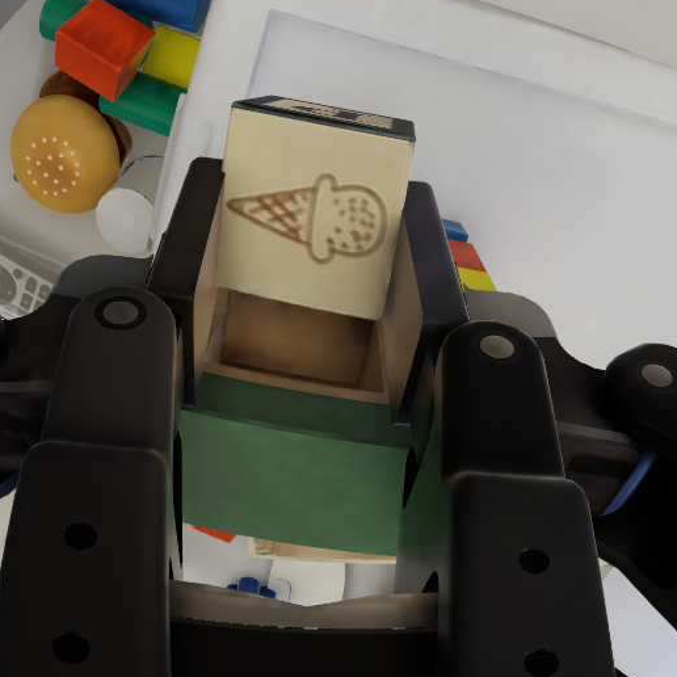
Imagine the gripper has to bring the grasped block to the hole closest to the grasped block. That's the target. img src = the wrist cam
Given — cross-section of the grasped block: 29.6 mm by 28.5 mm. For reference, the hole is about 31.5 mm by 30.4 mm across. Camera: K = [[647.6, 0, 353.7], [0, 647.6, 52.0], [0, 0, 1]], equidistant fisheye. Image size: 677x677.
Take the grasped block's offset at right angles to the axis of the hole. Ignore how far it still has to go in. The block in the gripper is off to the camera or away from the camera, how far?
To the camera, 1.4 mm.
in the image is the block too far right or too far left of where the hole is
too far left
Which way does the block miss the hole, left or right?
left
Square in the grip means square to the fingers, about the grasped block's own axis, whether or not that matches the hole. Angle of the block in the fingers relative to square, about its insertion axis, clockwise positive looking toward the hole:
+10°
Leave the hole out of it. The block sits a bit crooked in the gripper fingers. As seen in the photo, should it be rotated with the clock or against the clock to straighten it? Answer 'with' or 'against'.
against
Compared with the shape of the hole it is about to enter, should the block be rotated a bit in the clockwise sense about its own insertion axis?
No
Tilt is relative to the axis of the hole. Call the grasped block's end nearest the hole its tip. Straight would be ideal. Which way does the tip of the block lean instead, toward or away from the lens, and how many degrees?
Toward the lens, 5°
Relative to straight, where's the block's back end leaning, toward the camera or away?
It's leaning away from the camera.
